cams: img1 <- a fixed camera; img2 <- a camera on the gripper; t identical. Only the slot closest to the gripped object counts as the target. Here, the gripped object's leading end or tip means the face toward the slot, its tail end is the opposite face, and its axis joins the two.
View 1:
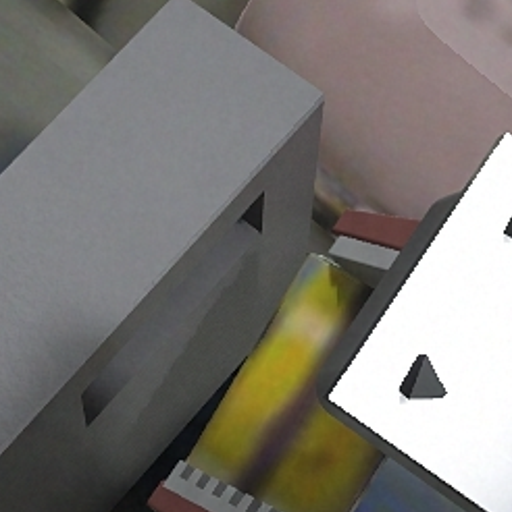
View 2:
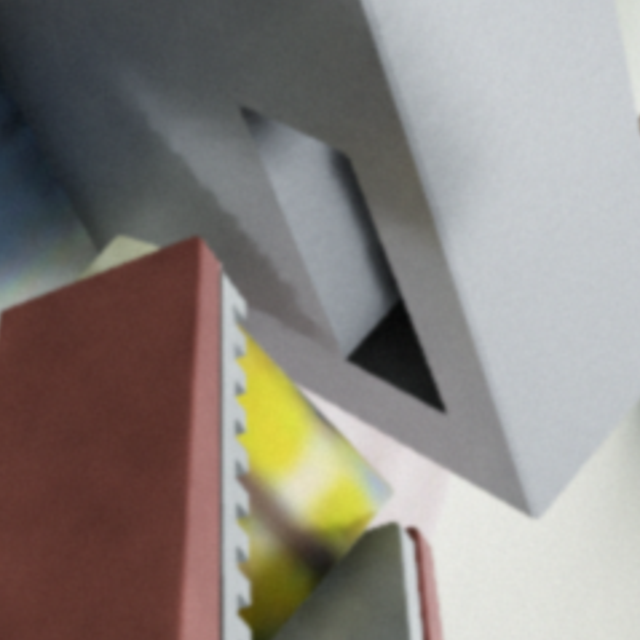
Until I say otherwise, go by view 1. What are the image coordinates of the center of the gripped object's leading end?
(249, 362)
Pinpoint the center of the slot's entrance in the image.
(175, 309)
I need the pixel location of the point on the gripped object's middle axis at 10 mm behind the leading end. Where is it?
(313, 400)
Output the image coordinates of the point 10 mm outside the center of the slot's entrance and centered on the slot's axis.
(231, 352)
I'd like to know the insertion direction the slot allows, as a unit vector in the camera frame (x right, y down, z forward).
[-0.76, -0.58, 0.29]
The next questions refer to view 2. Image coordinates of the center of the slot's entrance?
(348, 268)
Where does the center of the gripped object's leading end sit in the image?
(262, 365)
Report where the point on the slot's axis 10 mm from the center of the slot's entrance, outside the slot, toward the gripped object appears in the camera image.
(280, 341)
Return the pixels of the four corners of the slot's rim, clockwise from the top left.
(237, 104), (353, 156), (447, 416), (344, 359)
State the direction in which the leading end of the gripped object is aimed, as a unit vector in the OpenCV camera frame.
[0.64, -0.73, 0.22]
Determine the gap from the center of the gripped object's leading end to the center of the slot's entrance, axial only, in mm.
13
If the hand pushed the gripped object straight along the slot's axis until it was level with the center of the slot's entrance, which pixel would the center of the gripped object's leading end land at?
(349, 271)
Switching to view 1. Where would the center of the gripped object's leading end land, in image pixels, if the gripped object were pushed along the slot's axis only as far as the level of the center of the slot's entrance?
(177, 307)
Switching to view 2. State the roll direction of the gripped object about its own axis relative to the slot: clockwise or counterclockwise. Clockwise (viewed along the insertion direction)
counterclockwise
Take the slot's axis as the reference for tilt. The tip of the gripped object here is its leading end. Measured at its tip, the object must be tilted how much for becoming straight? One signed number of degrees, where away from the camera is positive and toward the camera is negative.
+7°
